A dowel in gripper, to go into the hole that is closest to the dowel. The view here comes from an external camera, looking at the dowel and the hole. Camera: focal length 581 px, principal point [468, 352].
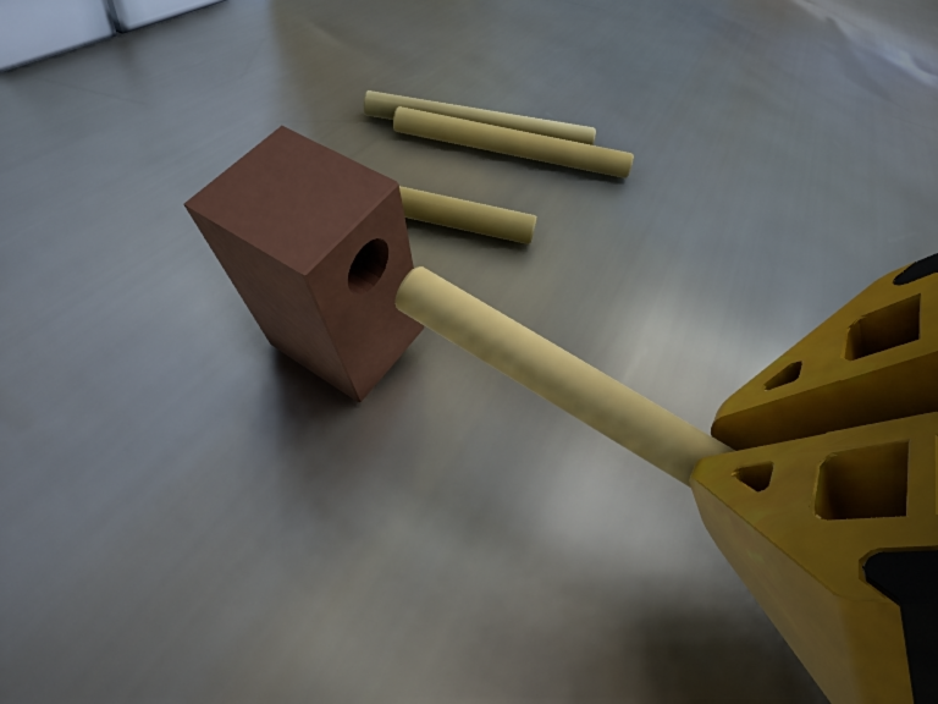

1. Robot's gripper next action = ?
Tilt the dowel's back end 8 deg to the near side, pivoting on its leading end. Move the dowel 0.001 m to the near side. Then push it straight in.

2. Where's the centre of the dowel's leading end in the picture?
[407, 286]

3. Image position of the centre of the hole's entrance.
[368, 267]

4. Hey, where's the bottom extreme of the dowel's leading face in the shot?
[395, 308]

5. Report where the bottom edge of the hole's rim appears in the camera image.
[354, 294]

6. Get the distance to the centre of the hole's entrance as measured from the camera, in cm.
11.2 cm

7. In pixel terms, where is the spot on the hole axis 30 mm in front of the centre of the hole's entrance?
[502, 341]

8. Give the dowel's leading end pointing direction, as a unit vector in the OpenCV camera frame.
[-0.84, -0.51, 0.18]

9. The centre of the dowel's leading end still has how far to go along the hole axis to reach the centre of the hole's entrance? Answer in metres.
0.008 m

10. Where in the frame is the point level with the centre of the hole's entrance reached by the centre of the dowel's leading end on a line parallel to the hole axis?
[373, 267]

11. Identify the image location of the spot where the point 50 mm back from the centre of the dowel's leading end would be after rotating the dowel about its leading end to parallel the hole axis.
[655, 424]
